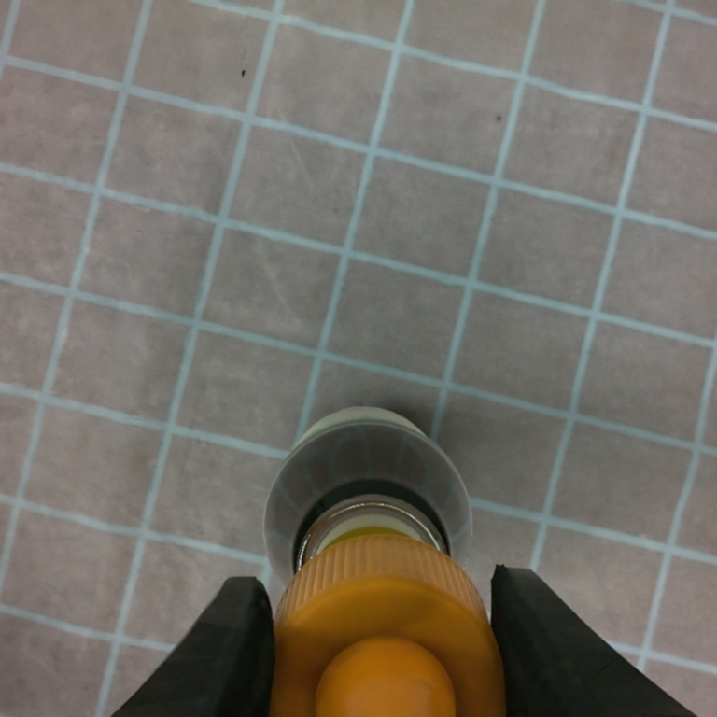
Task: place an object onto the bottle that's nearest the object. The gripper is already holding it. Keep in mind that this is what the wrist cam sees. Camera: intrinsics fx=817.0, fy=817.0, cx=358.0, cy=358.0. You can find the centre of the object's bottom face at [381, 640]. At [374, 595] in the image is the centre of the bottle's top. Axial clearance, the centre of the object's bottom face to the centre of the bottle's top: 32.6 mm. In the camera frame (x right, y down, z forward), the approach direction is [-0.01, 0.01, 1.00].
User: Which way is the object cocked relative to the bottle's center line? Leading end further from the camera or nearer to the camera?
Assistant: nearer
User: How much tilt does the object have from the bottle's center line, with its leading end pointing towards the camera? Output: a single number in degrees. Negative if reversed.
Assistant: 3
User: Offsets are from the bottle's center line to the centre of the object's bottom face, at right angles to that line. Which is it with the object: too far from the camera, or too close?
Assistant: Too close to the camera, 2.5 mm.
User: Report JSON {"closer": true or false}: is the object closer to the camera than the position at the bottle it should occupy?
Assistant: {"closer": true}
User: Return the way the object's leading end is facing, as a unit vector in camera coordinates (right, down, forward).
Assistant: [-0.01, -0.04, 1.00]
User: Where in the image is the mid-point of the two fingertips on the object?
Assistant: [381, 628]
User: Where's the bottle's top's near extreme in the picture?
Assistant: [367, 526]
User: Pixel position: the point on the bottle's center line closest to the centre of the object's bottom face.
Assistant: [380, 658]
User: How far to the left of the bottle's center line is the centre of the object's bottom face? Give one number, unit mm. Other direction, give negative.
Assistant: -0.4
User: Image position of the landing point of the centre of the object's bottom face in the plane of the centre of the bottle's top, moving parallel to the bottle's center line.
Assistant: [374, 581]
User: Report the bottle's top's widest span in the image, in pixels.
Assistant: 139 px
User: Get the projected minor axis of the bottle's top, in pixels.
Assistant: 136 px
